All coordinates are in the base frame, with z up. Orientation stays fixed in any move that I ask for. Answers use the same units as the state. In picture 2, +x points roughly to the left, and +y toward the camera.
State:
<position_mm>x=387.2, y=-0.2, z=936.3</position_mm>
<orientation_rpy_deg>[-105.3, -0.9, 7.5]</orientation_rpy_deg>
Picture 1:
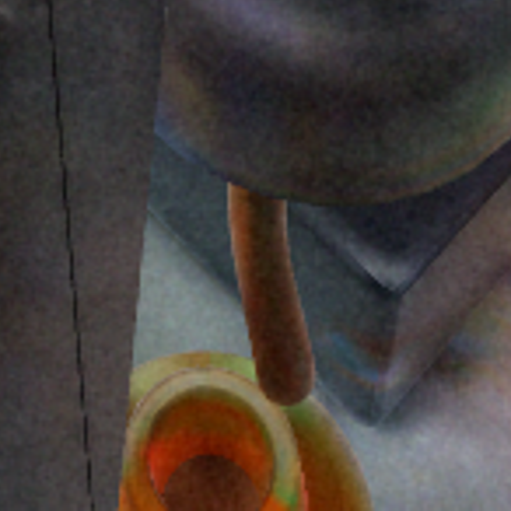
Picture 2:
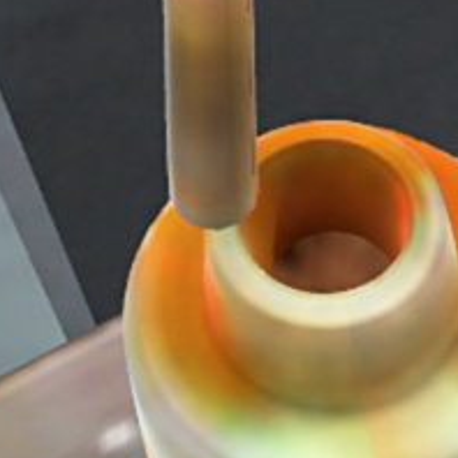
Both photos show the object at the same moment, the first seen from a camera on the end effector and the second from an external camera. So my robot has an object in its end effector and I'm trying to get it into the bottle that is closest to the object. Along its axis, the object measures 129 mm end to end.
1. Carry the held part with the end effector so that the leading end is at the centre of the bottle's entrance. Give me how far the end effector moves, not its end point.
x=-8.3, y=-4.0, z=-13.3
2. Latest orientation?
[-105.3, -0.9, 7.5]
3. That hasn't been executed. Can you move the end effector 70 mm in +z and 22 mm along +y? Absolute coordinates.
x=387.2, y=21.8, z=1006.3
